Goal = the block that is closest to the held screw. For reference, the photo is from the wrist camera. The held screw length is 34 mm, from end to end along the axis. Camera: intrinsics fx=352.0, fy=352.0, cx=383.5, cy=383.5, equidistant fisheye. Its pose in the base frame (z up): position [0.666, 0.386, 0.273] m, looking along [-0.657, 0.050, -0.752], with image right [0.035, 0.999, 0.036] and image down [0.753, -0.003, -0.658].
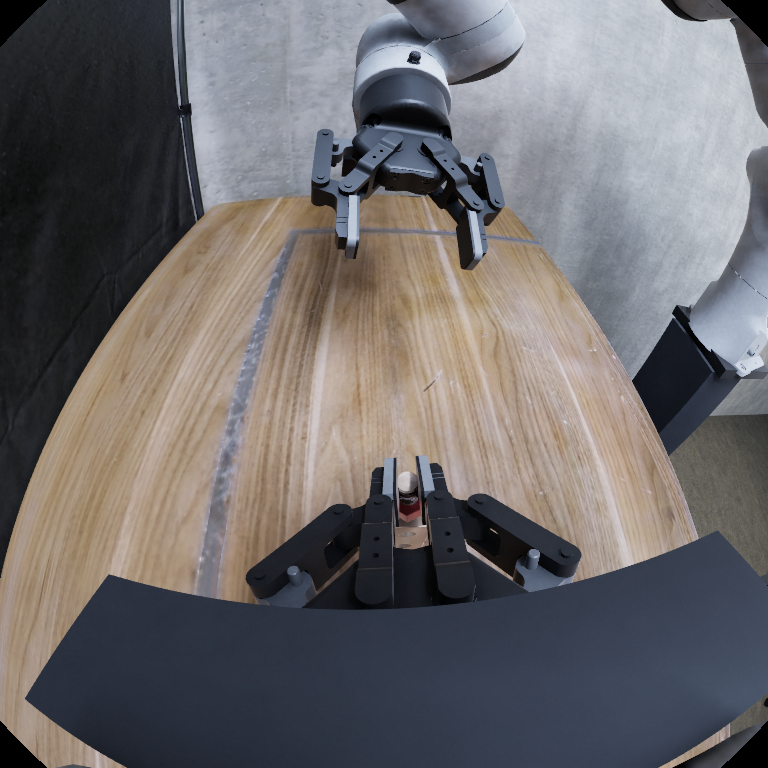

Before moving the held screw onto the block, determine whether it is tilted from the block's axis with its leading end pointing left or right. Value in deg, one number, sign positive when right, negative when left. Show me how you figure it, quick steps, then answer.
Leading end at [408, 503]
30 mm back along its center line: [407, 483]
If it were straight, that would be at [413, 483]
The difference has a component of 6.4 px left
At about 1.81 px/mm, that's 6.4 / 1.81 = 3.5 mm
Its back end leans asin(3.5 / 30) = 7° that way, so its leading end points right
Final answer: 7

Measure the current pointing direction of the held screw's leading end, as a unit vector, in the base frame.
[0.02, 0.12, -0.99]

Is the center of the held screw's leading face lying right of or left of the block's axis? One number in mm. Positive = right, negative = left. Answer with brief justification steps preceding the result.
Leading end at [408, 503], block at [407, 505]
Gap along the axis ≈ 4.0 mm
Pushed straight on, it lands at [408, 506]
Its miss has a component of 0.5 px right
Scale that way ≈ 1.57 px/mm
Offset = 0.5 / 1.57 = 0.3 mm
Final answer: 0.3

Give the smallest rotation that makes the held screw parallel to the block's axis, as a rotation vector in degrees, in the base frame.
[-7, 1, 0]

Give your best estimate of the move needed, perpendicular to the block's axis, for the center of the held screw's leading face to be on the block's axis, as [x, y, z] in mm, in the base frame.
[-0.4, -0.2, 0.0]

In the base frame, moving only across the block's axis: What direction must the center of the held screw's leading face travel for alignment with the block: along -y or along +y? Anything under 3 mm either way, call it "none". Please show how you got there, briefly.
Move right ≈ -0.3 mm, along [0.30, 0.95, 0.00]
Move farther from the camera ≈ 0.4 mm, along [-0.95, 0.30, 0.00]
y: -0.3 × 0.95 + 0.4 × 0.3 = -0.2 mm
Final answer: none
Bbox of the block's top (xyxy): [383, 483, 433, 528]
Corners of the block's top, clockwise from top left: [383, 485], [428, 483], [433, 526], [384, 528]
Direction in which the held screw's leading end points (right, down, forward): [0.08, 0.67, 0.74]
